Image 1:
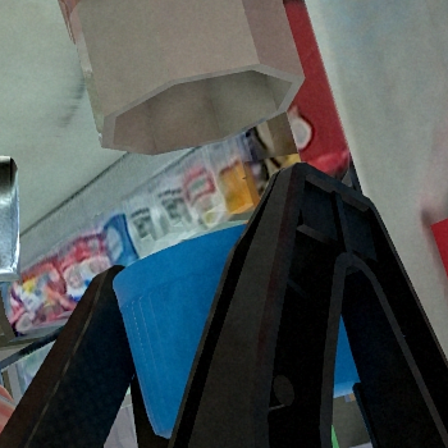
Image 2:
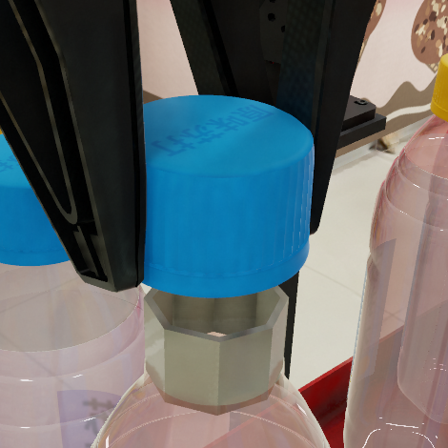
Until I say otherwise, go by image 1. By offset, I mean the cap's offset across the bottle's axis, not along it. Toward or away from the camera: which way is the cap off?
Away from the camera
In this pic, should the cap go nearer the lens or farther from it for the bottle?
Nearer
